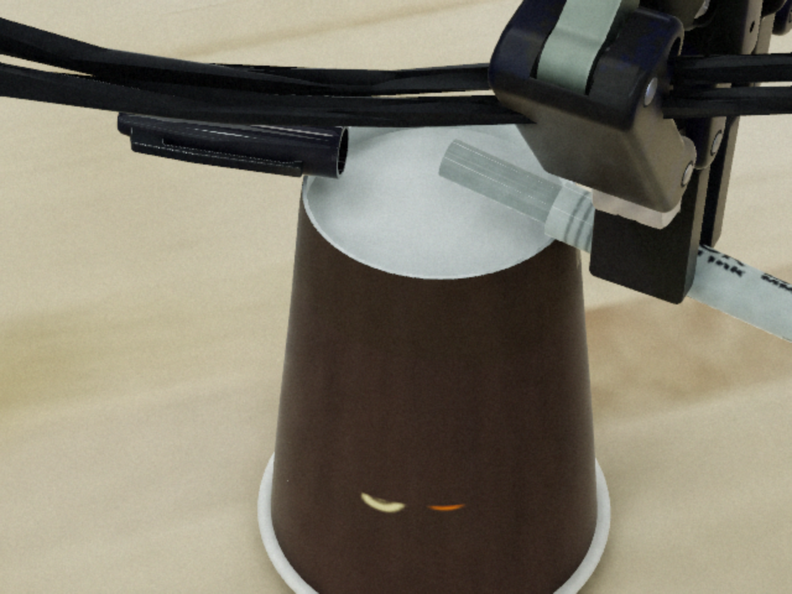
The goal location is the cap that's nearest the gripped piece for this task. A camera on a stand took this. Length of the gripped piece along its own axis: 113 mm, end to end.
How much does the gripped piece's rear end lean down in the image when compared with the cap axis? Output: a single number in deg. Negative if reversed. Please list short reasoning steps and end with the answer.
Leading end at (448, 157)
50 mm back along its center line: (656, 251)
If it were straight, that would be at (676, 191)
The difference has a component of 62.7 px down in the image
At about 4.68 px/mm, that's 62.7 / 4.68 = 13.4 mm
Its rear end leans asin(13.4 / 50) = 16° that way, so its leading end points up in the image
Answer: 16
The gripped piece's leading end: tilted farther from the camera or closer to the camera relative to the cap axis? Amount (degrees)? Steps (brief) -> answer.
If it were straight, the gripped piece would be seen about 83° from end-on
It's seen about 76° from end-on
Its rear end leans 83 - 76 = 7° closer to the camera, so its leading end points farther from the camera
Answer: 7 degrees farther
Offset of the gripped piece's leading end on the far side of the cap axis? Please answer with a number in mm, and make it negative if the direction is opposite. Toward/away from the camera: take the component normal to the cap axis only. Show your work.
Leading end at (448, 157), cap at (343, 151)
Gap along the axis ≈ 23.6 mm
Pushed straight in, it lands at (342, 142)
Its miss has a component of 2.2 px closer to the camera
Scale that way ≈ 0.79 px/mm
Offset = 2.2 / 0.79 = 2.8 mm
Answer: -2.8
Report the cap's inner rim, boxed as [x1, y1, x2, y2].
[337, 128, 348, 174]
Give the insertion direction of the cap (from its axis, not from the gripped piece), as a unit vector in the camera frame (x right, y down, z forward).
[-0.98, -0.15, 0.14]
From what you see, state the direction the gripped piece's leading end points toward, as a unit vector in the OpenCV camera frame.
[-0.88, -0.41, 0.23]
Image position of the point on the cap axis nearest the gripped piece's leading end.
(448, 166)
